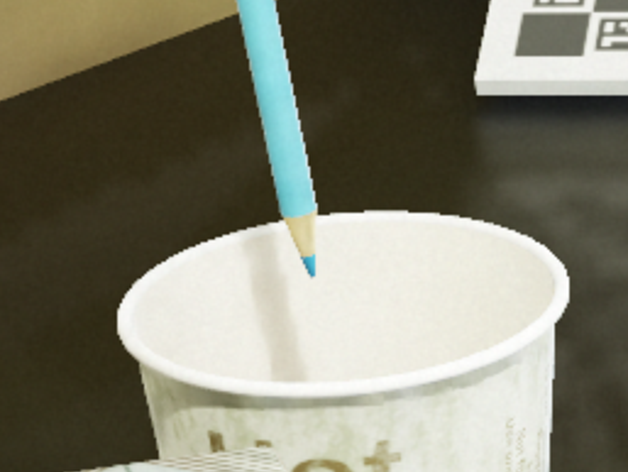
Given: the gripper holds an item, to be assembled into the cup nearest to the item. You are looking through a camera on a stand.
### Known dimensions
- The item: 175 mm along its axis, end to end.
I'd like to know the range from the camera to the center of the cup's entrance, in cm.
101.4 cm
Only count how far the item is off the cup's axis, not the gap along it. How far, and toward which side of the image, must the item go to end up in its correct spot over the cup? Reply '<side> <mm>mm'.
right 6mm
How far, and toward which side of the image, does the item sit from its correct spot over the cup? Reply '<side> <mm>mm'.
left 6mm
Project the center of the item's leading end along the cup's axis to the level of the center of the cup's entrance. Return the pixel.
[314, 299]
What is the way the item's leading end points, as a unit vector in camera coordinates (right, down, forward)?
[0.18, 0.91, 0.37]
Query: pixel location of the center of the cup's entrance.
[342, 295]
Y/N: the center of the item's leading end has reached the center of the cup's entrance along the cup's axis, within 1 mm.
no
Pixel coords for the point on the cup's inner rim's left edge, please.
[129, 314]
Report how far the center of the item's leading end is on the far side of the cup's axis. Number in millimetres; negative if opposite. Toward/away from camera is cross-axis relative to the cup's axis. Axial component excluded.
-1
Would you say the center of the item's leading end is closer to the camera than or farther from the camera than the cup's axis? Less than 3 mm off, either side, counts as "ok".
ok
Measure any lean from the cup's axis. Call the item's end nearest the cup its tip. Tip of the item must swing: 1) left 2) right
1
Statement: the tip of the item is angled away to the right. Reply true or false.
true
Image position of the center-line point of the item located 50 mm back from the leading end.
[263, 42]
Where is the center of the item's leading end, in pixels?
[312, 277]
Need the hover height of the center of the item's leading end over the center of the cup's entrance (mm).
5 mm
